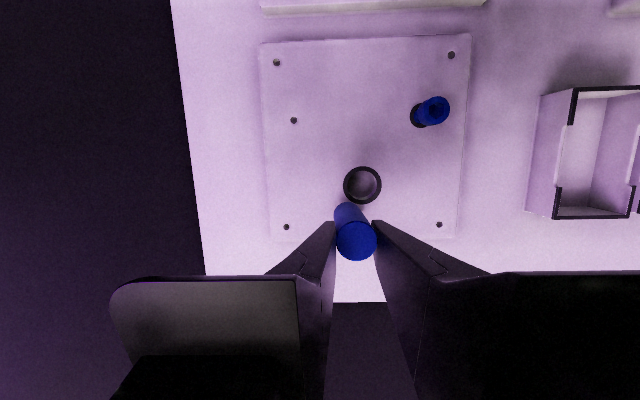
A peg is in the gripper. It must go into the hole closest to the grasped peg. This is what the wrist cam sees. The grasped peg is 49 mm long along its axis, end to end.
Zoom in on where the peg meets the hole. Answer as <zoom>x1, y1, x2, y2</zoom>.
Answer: <zoom>270, 170, 410, 310</zoom>
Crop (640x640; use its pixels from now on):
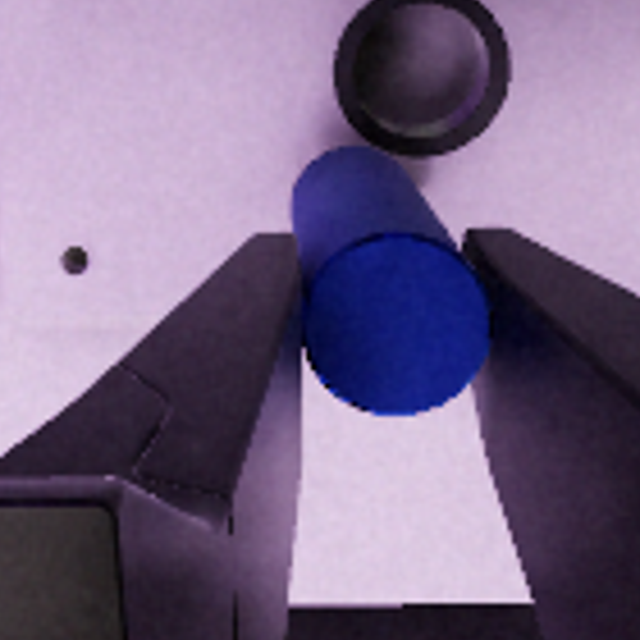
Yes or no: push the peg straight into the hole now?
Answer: No. Tilt the peg's tail end 3.6 degrees down in the image, pivoting on its leading end. Move the peg 8.4 mm right and 17.0 mm up in the image. Then slide it straight in.
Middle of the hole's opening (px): (421, 71)
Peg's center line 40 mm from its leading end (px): (385, 296)
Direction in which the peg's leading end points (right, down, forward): [0.04, -0.14, 0.99]
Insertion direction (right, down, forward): [0.03, -0.20, 0.98]
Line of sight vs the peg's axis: 12.4 degrees
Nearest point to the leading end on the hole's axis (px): (424, 75)
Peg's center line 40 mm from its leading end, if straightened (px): (386, 322)
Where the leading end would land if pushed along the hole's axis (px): (351, 201)
